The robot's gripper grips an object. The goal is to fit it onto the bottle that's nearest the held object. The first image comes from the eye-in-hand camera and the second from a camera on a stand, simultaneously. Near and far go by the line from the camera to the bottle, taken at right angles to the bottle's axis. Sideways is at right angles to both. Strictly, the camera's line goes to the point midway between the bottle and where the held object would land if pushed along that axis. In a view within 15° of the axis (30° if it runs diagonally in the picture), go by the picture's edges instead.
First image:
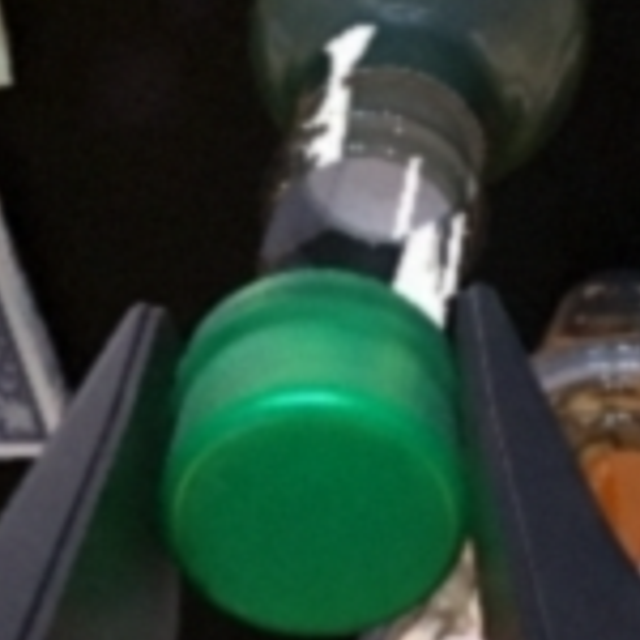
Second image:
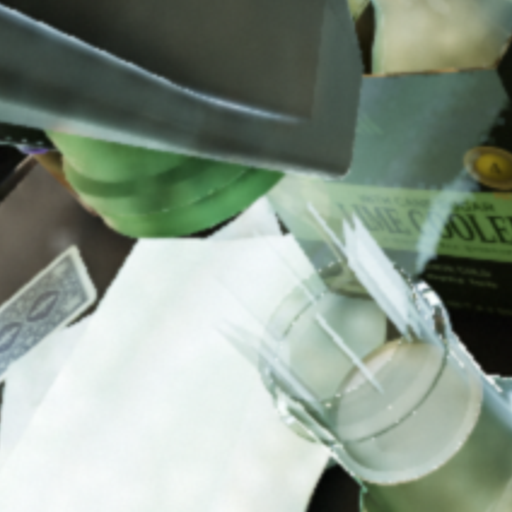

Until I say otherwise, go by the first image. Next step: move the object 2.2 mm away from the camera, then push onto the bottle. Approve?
Not yet. Swing the object's rear end 6.3° left and 6.5° away from the camera, pivoting on its leading end. Then make that move, and push it straight on.
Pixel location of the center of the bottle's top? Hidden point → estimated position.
(349, 306)
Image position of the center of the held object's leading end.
(319, 393)
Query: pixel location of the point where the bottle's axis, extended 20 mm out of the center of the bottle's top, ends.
(319, 428)
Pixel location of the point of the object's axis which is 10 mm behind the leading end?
(316, 457)
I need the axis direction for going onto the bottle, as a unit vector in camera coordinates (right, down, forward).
[0.19, -0.62, 0.76]
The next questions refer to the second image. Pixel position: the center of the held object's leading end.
(203, 152)
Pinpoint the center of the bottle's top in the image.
(281, 269)
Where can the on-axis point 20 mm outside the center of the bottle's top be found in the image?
(181, 155)
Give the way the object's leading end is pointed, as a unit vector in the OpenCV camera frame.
[0.40, 0.67, 0.63]
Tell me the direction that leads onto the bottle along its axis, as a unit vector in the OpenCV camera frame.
[0.54, 0.62, 0.58]
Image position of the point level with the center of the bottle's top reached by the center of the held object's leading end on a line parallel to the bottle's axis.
(289, 253)
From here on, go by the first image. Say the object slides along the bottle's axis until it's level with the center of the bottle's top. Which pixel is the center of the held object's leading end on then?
(346, 287)
